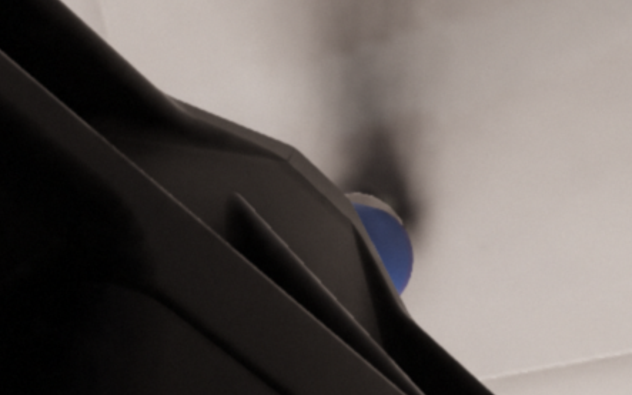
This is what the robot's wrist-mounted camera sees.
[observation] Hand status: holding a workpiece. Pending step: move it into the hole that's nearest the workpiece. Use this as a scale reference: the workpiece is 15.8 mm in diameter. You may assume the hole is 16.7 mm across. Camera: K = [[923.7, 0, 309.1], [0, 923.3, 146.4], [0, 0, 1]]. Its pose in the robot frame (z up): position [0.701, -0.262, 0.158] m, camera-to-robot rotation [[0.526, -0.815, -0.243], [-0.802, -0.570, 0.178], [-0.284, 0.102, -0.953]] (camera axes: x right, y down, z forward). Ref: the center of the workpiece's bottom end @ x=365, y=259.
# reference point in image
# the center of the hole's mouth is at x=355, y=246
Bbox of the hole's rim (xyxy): [303, 193, 408, 299]
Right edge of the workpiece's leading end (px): x=414, y=262
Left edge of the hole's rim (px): x=303, y=243
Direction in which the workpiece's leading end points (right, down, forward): [0.46, 0.16, 0.87]
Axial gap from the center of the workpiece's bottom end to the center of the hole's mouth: 5 mm
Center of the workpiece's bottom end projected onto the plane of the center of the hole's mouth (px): x=372, y=252
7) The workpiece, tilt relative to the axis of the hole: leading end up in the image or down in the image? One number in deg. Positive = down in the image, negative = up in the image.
15
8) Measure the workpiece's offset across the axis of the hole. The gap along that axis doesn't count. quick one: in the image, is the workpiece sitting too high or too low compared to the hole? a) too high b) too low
b
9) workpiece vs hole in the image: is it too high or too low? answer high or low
low
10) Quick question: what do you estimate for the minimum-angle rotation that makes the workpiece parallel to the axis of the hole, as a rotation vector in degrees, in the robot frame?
[18, -6, 0]
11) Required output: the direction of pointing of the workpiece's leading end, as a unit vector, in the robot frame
[-0.10, -0.31, -0.95]
